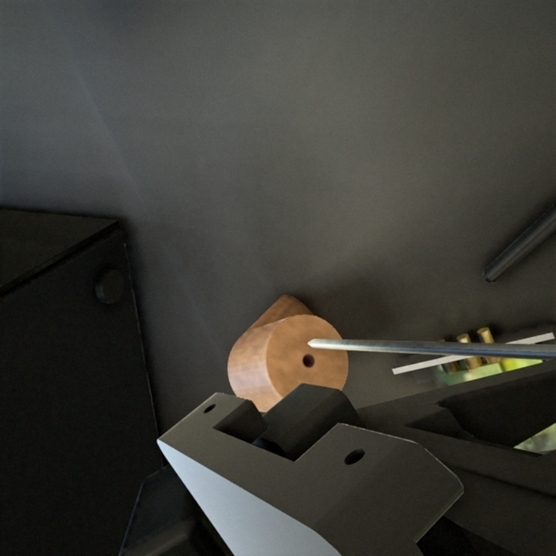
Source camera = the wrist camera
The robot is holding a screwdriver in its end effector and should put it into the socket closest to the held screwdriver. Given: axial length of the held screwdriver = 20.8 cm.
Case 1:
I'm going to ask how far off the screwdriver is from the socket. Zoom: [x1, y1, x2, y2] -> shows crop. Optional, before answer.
[240, 300, 340, 400]
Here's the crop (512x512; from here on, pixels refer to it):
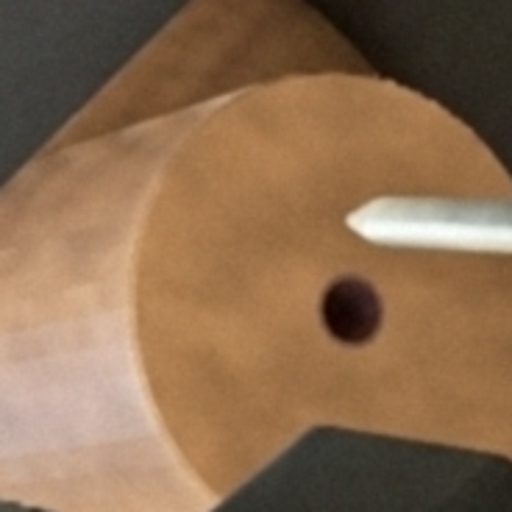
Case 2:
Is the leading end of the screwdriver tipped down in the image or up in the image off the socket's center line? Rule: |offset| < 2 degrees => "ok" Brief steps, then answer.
Leading end at (351,220)
20 mm back along its center line: (469,225)
If it were straight, that would be at (473,190)
The difference has a component of 33.5 px down in the image
At about 12.63 px/mm, that's 33.5 / 12.63 = 2.7 mm
Its back end leans asin(2.7 / 20) = 8° that way, so its leading end points up in the image
Answer: Up
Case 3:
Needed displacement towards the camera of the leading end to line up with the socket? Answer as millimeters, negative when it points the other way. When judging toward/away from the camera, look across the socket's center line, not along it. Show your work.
Leading end at (351,220), socket at (351,311)
Gap along the axis ≈ 13.4 mm
Pushed straight in, it lands at (277,238)
Its miss has a component of 56.2 px towards the camera
Scale that way ≈ 9.84 px/mm
Offset = 56.2 / 9.84 = 5.7 mm
Answer: -5.7
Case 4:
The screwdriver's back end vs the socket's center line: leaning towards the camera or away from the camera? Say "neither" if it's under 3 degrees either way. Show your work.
If it were straight, the screwdriver would be seen about 30° from end-on
It's seen about 28° from end-on
Its back end leans 30 - 28 = 2° towards the camera, so its leading end points away from the camera
Answer: neither
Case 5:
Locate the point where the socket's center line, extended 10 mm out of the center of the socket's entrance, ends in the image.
(407,299)
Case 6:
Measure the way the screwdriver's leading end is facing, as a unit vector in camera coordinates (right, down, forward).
[-0.43, 0.07, 0.90]
